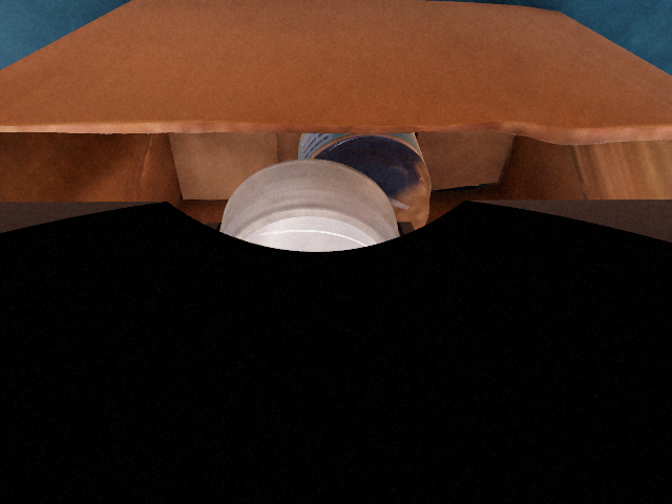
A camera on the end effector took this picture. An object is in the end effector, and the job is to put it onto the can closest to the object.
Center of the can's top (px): (367,215)
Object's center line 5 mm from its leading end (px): (310,243)
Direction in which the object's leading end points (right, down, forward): [-0.04, -0.67, 0.74]
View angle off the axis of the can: 40°
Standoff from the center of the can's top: 31.5 mm
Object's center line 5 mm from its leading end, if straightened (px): (310,243)
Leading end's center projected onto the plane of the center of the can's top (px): (310,190)
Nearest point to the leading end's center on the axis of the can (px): (374,261)
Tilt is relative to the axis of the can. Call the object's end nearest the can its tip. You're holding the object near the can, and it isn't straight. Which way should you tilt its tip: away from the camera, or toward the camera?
toward
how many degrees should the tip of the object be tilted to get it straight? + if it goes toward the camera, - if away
+3°
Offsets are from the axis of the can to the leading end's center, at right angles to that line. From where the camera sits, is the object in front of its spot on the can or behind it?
in front
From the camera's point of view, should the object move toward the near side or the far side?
Toward the far side.
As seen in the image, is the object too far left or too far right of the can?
Too far left
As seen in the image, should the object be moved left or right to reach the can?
Right
